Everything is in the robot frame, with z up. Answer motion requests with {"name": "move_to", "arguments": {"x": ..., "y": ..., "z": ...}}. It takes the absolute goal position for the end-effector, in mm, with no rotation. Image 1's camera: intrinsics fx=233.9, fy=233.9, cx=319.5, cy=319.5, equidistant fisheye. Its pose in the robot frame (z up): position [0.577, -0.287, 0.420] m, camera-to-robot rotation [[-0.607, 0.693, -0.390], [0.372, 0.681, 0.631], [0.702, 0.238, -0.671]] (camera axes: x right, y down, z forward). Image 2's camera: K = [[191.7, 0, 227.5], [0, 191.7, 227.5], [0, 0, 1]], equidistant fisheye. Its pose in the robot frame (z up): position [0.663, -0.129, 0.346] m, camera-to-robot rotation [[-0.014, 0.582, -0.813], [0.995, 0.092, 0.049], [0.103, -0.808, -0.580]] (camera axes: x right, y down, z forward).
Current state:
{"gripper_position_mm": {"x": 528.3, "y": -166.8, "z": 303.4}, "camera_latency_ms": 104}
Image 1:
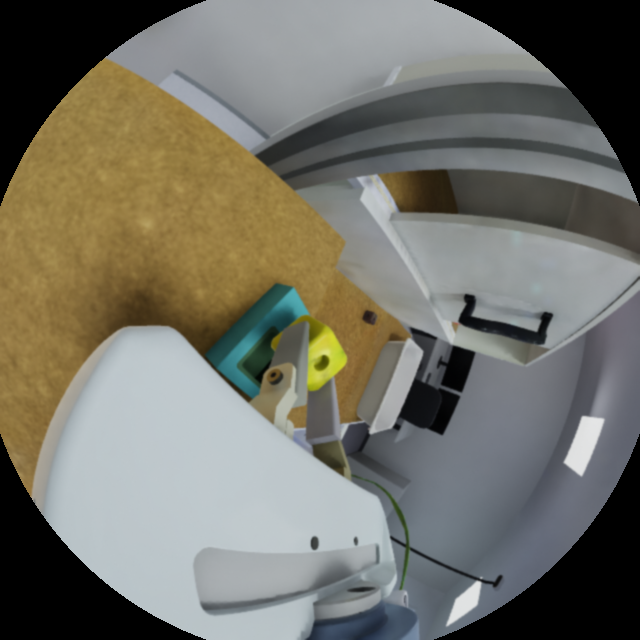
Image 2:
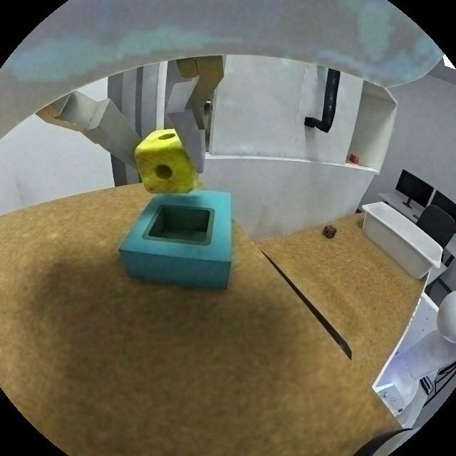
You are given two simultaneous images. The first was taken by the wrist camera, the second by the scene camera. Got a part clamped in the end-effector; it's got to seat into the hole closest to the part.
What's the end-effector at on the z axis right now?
303.4

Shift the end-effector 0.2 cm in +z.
{"name": "move_to", "arguments": {"x": 528.3, "y": -166.8, "z": 305.4}}
